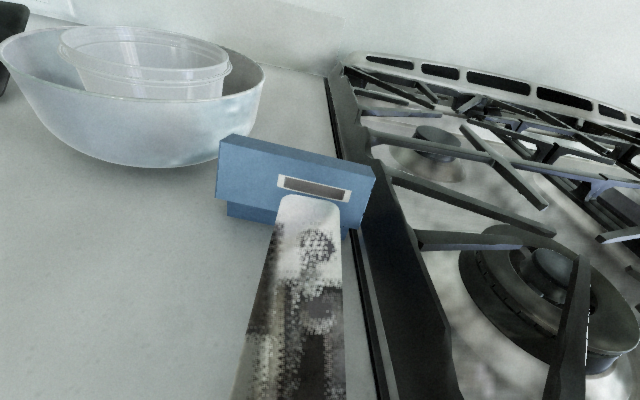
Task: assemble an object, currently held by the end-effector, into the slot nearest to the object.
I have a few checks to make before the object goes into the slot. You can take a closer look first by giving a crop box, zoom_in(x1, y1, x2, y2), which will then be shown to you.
zoom_in(160, 50, 490, 380)
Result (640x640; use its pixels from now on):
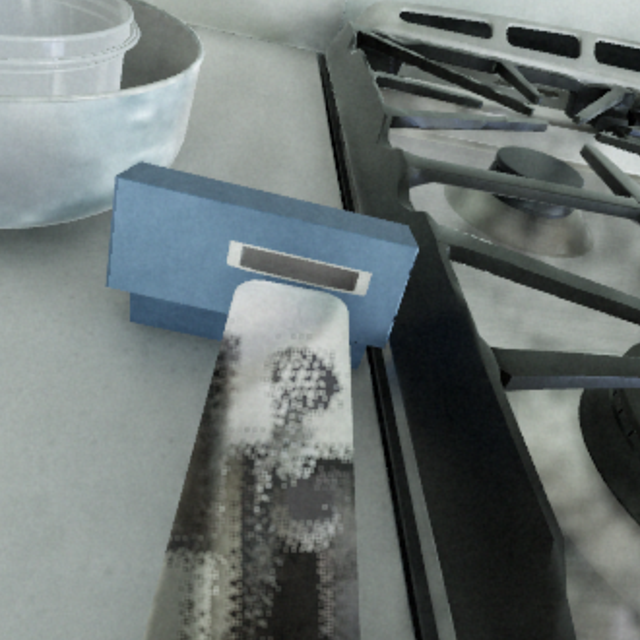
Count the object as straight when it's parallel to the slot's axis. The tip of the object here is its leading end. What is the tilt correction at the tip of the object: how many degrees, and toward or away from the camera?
15° away from the camera
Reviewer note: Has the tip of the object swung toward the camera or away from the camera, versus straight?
The tip has swung 15° toward the camera.
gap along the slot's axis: 1.45 cm
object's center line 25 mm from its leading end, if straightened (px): (287, 331)
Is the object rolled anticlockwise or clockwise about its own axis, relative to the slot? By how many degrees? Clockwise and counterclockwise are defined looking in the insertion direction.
1° anticlockwise
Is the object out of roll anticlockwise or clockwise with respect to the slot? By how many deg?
1° anticlockwise
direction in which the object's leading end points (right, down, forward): [0.04, -0.62, 0.78]
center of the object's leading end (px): (293, 287)
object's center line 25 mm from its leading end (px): (286, 353)
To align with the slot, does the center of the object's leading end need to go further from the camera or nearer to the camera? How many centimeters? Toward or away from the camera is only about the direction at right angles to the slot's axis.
0.02 cm further
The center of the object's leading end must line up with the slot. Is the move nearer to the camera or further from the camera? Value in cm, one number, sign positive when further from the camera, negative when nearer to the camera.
0.02
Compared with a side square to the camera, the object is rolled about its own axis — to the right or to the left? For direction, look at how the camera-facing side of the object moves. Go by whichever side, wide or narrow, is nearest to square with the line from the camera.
right
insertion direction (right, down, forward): [0.02, -0.40, 0.91]
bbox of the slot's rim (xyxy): [238, 245, 359, 292]
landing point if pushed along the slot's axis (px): (295, 268)
